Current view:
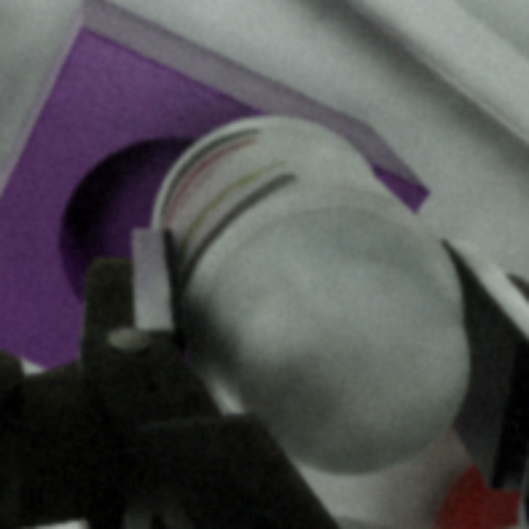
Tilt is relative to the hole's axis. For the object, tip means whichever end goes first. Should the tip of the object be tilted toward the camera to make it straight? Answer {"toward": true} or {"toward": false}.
{"toward": true}
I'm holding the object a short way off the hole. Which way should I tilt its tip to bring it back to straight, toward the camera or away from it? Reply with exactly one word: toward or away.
toward
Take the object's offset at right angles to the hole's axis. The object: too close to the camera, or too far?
Too close
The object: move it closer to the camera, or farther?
Farther
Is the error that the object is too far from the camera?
No
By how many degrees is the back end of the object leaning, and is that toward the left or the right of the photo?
1.8°, toward the right.
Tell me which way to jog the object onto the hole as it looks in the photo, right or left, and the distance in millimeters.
Left, 19.0 millimeters
